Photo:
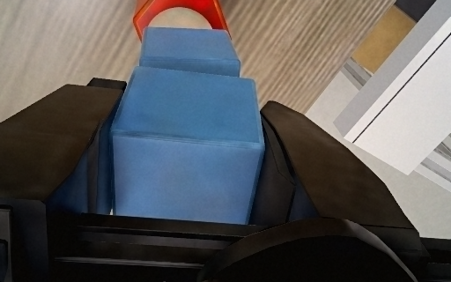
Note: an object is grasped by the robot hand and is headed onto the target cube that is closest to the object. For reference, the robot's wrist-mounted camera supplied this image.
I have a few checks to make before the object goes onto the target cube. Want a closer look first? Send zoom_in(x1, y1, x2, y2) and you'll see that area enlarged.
zoom_in(60, 0, 330, 270)
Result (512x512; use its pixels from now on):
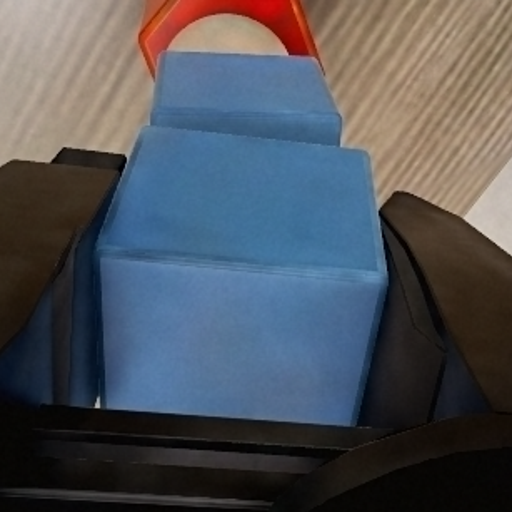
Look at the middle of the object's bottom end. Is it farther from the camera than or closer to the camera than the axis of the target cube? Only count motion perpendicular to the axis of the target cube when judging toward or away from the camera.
Closer
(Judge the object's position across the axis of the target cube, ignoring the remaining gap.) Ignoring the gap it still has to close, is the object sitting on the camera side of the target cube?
Yes
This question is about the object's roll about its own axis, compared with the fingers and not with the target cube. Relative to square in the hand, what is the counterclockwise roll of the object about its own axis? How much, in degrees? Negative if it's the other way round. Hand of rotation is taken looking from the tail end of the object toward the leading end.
+1
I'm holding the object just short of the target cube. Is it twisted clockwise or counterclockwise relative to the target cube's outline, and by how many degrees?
Clockwise, 3 degrees.
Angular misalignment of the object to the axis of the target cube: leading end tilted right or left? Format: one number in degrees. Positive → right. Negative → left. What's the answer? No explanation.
+7
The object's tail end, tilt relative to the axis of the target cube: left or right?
Left
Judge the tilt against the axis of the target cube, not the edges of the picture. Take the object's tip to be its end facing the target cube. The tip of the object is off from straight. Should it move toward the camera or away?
away
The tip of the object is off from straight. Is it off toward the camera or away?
toward
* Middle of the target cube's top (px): (244, 202)
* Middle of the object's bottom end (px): (247, 233)
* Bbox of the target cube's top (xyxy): [147, 107, 345, 283]
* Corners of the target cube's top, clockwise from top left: (147, 107), (345, 114), (327, 283), (152, 283)
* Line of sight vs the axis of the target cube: 27°
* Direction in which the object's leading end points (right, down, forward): [-0.01, -0.57, 0.82]
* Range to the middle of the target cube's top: 12.5 cm
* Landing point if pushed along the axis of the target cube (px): (242, 192)
